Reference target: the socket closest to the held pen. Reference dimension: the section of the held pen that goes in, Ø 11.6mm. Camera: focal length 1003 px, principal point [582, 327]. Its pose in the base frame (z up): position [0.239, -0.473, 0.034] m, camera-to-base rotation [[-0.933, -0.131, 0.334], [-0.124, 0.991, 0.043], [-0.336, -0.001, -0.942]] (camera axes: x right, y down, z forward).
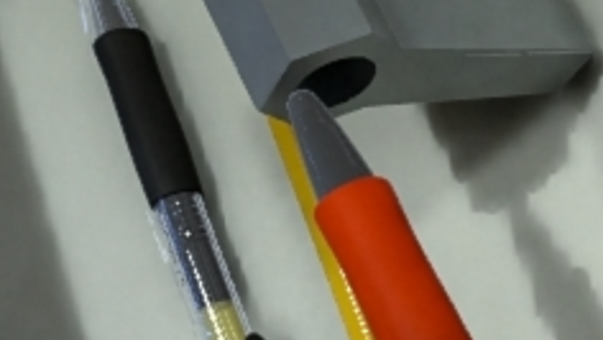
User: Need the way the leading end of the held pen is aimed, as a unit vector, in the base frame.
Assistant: [0.61, -0.79, -0.02]
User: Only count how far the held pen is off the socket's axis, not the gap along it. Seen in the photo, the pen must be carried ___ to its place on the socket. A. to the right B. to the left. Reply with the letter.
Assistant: A
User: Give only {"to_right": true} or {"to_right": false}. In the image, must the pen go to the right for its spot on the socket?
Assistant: {"to_right": true}
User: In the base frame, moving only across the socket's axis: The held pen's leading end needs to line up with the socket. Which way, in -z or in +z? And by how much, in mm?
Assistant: -z, 4 mm
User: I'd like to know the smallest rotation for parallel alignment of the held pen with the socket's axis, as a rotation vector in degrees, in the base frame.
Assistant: [-1, -1, -1]
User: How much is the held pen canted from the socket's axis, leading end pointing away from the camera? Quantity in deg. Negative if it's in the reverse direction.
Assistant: 1
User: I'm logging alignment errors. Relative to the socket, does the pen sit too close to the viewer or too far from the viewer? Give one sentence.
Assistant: It sits too close to the viewer.
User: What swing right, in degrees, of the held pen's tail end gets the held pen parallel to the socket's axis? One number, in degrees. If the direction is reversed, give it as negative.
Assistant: 0
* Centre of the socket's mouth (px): [335, 84]
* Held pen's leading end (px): [299, 96]
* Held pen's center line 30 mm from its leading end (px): [391, 277]
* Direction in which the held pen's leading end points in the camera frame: [-0.47, -0.86, 0.19]
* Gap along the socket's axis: 1 mm
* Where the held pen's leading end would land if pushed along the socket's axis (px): [297, 92]
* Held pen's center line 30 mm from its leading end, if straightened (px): [390, 280]
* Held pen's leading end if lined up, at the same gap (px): [338, 88]
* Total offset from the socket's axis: 6 mm
